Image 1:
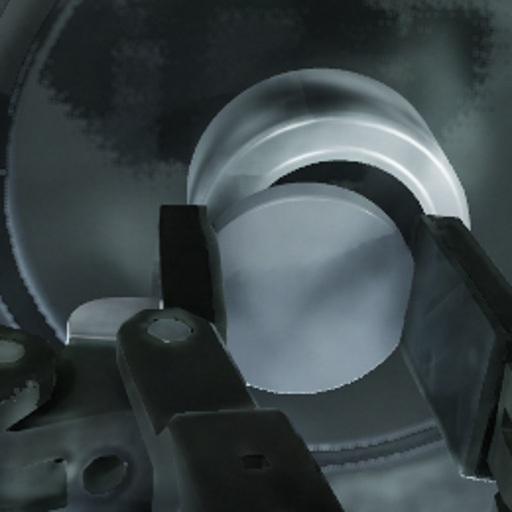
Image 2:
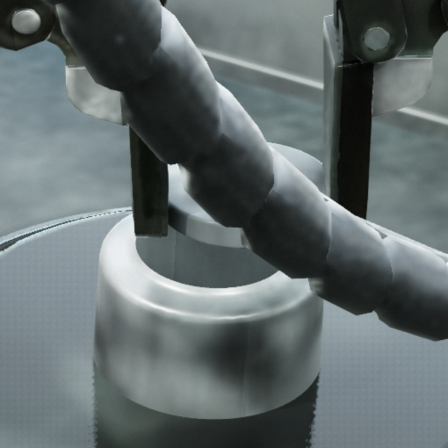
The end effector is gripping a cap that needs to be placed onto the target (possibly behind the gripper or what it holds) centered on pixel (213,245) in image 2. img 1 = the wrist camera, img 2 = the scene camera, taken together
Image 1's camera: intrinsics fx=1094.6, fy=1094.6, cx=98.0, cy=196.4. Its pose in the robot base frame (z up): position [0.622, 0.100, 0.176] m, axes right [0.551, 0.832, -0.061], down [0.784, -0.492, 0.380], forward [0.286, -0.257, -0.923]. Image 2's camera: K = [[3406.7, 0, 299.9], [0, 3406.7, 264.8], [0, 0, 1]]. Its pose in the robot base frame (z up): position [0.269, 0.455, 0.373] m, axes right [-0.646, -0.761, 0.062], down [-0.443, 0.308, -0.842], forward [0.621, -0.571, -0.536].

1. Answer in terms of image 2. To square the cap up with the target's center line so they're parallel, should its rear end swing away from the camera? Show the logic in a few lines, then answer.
Leading end at [245, 206]
10 mm back along its center line: [246, 162]
If it were straight, that would be at [248, 163]
The difference has a component of 0.9 px away from the camera
At about 2.61 px/mm, that's 0.9 / 2.61 = 0.3 mm
Its rear end leans asin(0.3 / 10) = 2° that way, so its leading end points toward the camera
=> No

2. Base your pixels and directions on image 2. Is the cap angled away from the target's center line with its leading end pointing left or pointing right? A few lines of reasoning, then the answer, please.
Leading end at [245, 206]
10 mm back along its center line: [246, 162]
If it were straight, that would be at [248, 163]
The difference has a component of 2.6 px left
At about 5.11 px/mm, that's 2.6 / 5.11 = 0.5 mm
Its rear end leans asin(0.5 / 10) = 3° that way, so its leading end points right
=> Right

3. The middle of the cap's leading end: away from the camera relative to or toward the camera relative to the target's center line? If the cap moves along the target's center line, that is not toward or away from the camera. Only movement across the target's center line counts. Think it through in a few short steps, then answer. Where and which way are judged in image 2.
Image 2: leading end at [245, 206], target at [213, 245]
Image 1: leading end at [297, 282], target at [332, 250]
Let g be the gap along the axis, d the offset away from image 2's camera, and s the offset to the right in image 2
s ≈ 5.9 mm
In image 2 it looks 8.0 mm out along the axis: 0.85 g + 0.53 d = 8.0
In image 1 it looks 3.2 mm out along the axis: 0.44 g + 0.79 d - 0.42 s = 3.2
Solving: g = 7.6 mm, d = 3.0 mm
=> Away
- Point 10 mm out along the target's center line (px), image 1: [341, 277]
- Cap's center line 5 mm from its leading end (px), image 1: [302, 298]
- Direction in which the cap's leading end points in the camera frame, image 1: [0.02, -0.42, 0.91]
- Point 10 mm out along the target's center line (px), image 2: [215, 202]
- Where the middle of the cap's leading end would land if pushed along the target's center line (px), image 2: [243, 239]
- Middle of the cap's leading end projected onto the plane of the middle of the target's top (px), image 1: [292, 260]

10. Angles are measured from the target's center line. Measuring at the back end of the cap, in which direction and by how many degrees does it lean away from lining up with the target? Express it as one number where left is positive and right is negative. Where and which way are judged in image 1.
-2°

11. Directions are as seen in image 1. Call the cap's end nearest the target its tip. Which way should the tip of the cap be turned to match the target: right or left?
Right

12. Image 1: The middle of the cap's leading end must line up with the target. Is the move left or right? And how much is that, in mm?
Right, 6.6 mm
